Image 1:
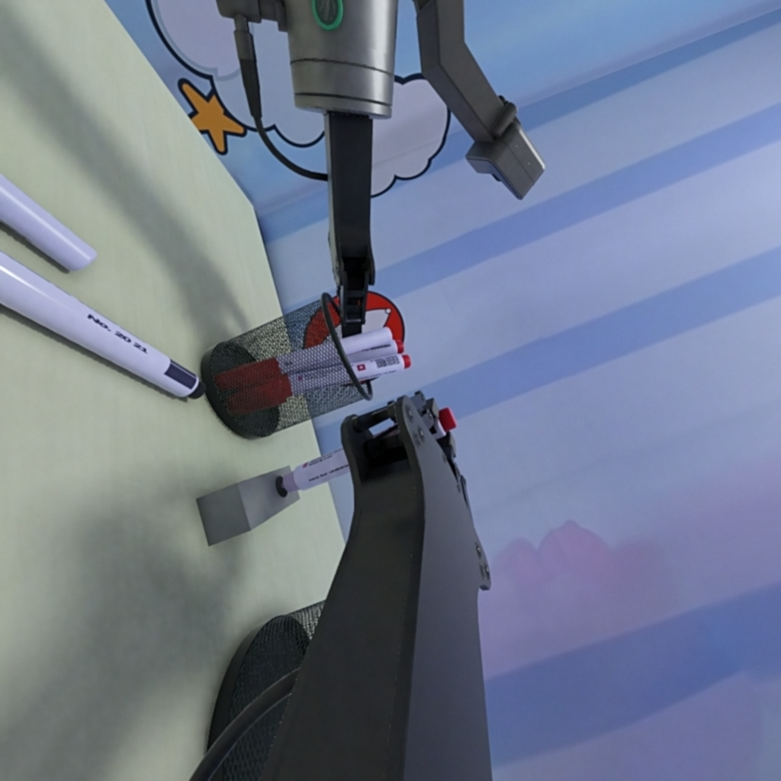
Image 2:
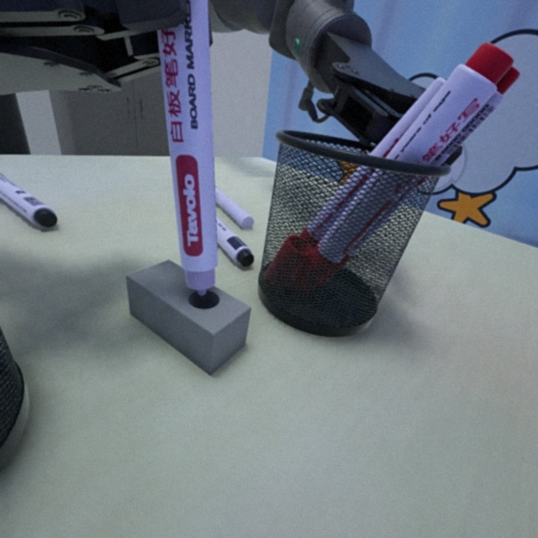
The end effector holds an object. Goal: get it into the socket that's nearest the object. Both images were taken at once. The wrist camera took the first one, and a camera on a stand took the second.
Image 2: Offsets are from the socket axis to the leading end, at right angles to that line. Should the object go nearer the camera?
Yes
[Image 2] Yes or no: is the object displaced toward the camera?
No
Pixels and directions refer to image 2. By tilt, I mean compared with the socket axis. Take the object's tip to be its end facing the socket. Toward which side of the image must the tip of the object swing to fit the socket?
Left
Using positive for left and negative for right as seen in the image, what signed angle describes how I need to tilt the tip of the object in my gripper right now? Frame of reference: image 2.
6°
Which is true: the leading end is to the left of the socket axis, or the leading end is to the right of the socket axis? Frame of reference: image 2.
left
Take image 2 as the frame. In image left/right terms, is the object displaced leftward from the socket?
Yes
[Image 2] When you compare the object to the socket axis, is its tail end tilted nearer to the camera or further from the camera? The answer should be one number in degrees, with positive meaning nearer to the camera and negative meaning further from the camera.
-7
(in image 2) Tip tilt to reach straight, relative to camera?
7° away from the camera.
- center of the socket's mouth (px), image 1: (281, 486)
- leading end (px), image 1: (282, 485)
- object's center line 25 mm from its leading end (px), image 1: (312, 473)
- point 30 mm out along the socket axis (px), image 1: (321, 471)
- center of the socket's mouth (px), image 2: (204, 299)
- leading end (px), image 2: (202, 294)
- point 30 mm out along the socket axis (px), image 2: (207, 244)
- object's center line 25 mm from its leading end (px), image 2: (198, 247)
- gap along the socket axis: 1 mm
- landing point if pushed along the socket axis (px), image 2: (201, 297)
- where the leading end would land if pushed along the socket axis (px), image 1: (280, 486)
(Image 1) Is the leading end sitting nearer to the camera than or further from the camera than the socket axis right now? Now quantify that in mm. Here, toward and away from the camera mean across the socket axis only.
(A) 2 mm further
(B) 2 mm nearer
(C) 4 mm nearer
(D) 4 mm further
B
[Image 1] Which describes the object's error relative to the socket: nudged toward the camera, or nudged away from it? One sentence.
It's nudged toward the camera.
